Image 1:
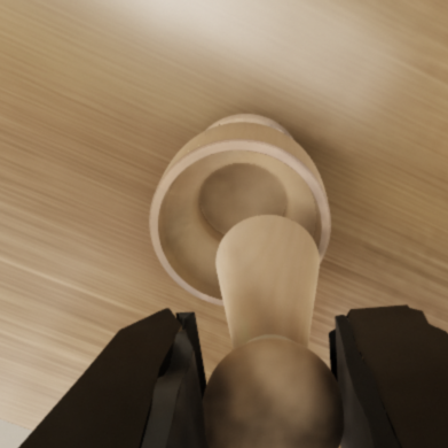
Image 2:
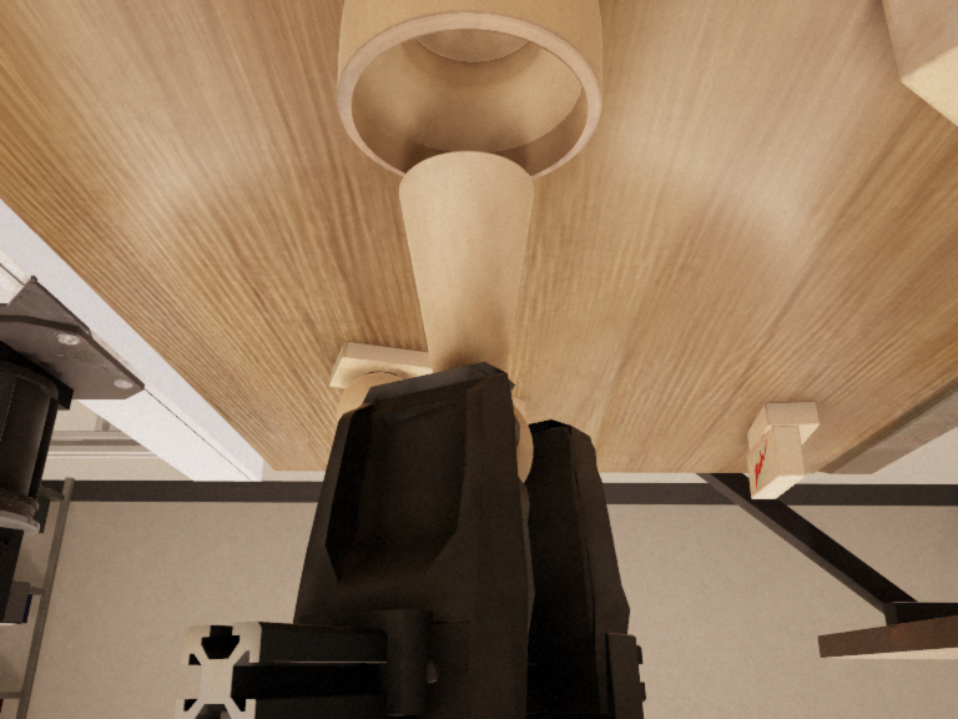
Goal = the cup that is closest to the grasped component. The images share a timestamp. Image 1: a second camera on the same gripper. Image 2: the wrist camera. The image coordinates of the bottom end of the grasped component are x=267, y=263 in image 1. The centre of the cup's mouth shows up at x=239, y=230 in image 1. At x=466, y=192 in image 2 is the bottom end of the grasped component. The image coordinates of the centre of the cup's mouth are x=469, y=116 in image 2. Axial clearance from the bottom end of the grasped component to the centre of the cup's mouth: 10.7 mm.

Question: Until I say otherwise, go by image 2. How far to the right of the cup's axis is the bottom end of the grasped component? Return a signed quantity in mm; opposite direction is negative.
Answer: 0
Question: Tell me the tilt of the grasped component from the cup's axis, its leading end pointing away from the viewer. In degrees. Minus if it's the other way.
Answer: +1.0
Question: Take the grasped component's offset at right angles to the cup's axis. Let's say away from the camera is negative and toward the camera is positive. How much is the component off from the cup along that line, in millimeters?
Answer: -8 mm
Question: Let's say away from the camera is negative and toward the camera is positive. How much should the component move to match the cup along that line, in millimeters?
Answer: +8 mm
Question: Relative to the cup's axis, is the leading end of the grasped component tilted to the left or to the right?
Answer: Left
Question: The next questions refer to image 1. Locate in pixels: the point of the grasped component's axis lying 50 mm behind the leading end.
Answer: x=272, y=412
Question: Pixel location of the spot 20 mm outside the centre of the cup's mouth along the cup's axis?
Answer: x=235, y=265
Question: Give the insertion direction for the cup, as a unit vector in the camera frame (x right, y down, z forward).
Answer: [0.04, -0.39, 0.92]
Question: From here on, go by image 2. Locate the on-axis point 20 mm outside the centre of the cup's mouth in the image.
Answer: x=468, y=211
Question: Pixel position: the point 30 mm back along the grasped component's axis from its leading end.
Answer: x=468, y=339
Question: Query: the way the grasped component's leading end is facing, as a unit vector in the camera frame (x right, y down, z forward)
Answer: [-0.02, -0.92, 0.39]
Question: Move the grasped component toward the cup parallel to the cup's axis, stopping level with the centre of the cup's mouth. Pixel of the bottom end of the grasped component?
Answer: x=467, y=144
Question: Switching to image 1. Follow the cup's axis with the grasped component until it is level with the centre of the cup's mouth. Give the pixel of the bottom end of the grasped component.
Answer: x=266, y=244
